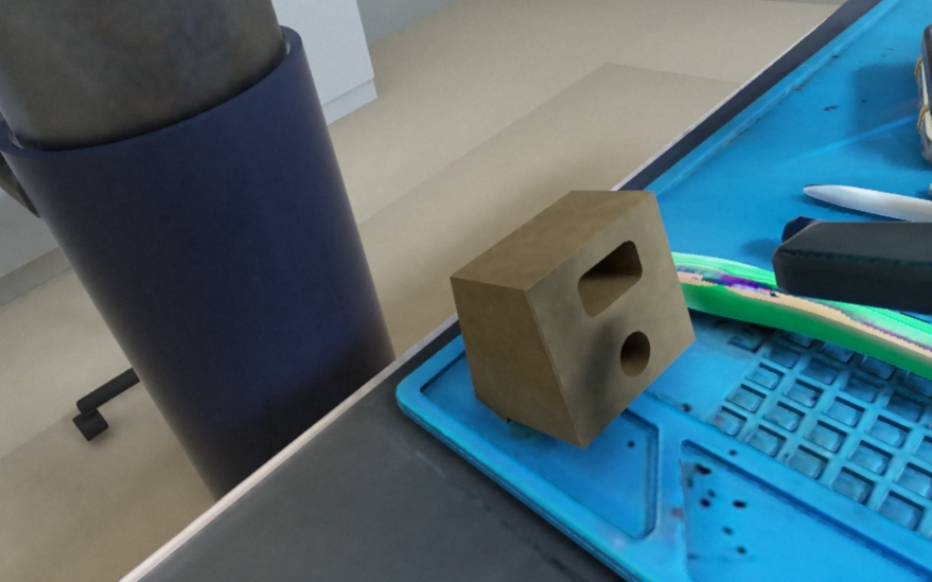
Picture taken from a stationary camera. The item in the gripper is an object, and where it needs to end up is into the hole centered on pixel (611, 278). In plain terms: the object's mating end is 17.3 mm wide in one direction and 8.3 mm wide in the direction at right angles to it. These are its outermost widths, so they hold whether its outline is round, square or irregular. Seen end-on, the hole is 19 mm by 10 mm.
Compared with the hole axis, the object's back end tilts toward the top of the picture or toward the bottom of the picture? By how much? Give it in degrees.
up, 3.4°
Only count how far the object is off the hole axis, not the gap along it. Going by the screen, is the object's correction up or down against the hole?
The correction is down on the screen.
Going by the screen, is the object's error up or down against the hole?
The error is up on the screen.
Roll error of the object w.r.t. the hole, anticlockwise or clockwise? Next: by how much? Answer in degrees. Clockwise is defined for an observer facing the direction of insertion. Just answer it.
clockwise, 5.4°
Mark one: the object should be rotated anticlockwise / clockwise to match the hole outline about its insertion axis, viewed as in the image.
anticlockwise
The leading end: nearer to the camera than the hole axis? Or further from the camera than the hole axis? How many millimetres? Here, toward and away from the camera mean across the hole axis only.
further, 0.6 mm
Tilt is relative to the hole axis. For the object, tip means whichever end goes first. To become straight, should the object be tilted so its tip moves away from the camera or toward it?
It should be tilted so its tip moves away from the camera.
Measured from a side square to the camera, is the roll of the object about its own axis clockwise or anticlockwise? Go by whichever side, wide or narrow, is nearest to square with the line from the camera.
anticlockwise
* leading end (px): (781, 261)
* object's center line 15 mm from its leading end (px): (890, 265)
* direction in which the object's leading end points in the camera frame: [-0.64, -0.02, 0.76]
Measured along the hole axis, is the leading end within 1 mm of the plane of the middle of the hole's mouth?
no
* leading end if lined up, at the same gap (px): (774, 301)
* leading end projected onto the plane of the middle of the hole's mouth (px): (616, 246)
